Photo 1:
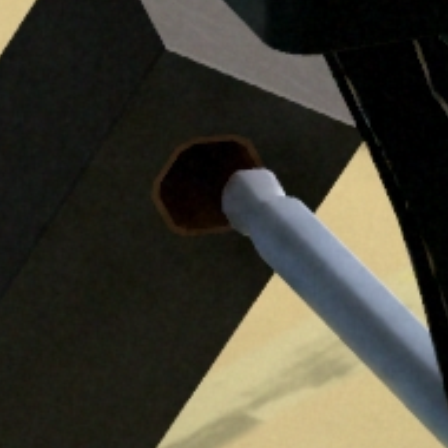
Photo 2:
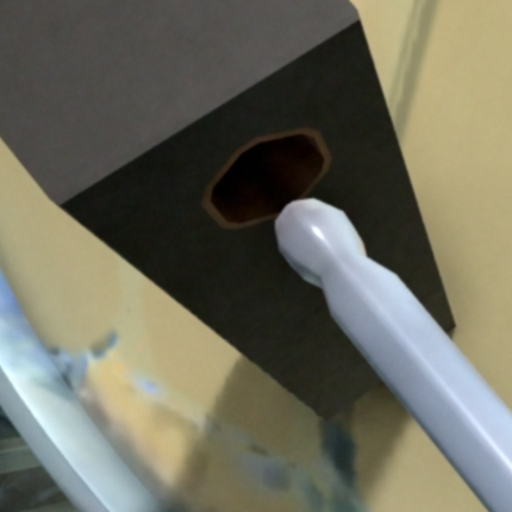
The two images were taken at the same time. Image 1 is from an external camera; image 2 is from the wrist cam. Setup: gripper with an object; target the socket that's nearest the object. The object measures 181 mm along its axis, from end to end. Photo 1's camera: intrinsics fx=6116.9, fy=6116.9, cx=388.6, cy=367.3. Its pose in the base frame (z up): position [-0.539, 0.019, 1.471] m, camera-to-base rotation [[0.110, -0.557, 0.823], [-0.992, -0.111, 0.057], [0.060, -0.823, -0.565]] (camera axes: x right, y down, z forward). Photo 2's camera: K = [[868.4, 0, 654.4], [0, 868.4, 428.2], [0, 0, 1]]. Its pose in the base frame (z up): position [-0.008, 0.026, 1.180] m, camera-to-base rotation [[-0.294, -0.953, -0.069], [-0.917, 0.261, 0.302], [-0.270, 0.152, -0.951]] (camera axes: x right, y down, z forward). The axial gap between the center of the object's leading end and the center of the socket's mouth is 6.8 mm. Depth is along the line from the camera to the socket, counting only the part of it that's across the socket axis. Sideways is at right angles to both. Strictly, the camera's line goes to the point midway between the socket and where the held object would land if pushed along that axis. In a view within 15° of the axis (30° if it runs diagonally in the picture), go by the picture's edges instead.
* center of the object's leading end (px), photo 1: (243, 190)
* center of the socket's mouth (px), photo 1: (210, 185)
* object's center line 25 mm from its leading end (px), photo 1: (332, 280)
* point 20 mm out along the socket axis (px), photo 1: (263, 285)
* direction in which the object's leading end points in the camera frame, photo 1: [-0.39, -0.40, 0.83]
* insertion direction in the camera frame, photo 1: [-0.30, -0.55, 0.77]
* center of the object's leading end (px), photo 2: (300, 219)
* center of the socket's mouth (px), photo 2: (269, 179)
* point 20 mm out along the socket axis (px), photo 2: (402, 341)
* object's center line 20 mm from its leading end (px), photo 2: (432, 378)
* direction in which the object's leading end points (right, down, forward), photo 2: [-0.65, -0.72, 0.24]
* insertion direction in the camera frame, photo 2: [-0.64, -0.76, 0.06]
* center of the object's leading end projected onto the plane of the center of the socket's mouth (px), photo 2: (254, 162)
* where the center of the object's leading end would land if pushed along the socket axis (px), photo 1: (225, 157)

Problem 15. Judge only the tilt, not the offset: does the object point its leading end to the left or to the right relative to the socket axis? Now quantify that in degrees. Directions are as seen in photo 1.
9° left

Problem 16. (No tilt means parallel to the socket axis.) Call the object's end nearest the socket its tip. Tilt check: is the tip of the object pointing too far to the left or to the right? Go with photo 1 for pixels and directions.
left

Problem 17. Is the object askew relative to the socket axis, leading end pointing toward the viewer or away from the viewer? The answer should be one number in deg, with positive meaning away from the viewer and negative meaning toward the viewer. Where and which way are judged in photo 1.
6

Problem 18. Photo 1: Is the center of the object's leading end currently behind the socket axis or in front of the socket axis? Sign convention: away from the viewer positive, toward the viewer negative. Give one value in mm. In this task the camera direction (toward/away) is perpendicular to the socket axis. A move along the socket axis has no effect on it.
-2.4

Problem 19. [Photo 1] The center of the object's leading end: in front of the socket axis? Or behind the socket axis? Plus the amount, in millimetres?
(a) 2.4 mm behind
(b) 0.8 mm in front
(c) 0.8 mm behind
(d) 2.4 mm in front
d
